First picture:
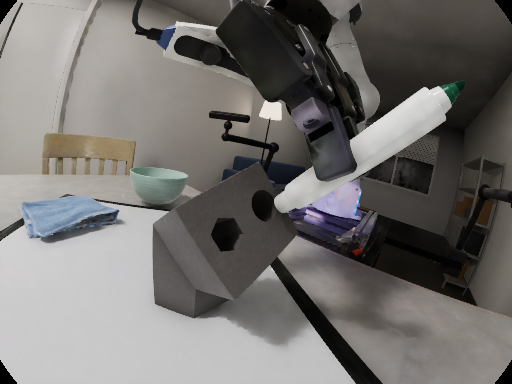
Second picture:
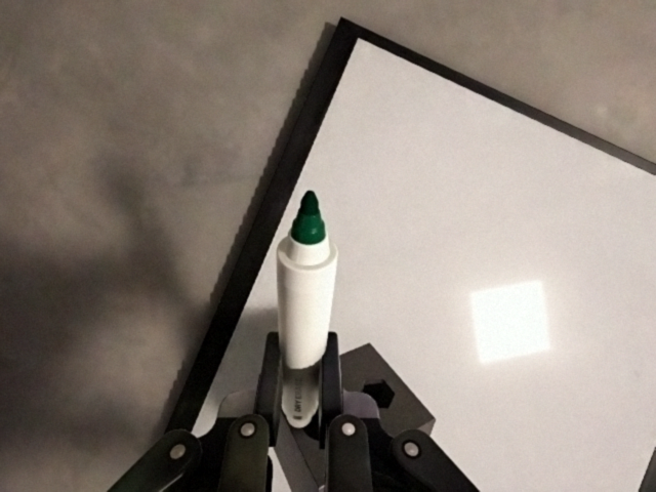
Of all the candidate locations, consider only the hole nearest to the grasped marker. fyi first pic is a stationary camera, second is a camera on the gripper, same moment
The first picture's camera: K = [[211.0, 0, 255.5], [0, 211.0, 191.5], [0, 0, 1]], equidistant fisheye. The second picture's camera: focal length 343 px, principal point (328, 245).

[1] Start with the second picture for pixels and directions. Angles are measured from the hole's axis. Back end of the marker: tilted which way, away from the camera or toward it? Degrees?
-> Toward the camera, 10°
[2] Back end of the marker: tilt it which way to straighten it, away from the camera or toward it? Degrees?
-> Away from the camera, 10°
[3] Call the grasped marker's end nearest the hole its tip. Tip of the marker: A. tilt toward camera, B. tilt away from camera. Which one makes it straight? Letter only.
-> A
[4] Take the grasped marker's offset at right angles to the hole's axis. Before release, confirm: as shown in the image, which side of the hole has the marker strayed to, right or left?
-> Left
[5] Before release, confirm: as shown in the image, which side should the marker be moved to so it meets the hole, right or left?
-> Right
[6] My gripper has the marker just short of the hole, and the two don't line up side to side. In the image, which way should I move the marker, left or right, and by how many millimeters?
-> Right, 11.8 mm
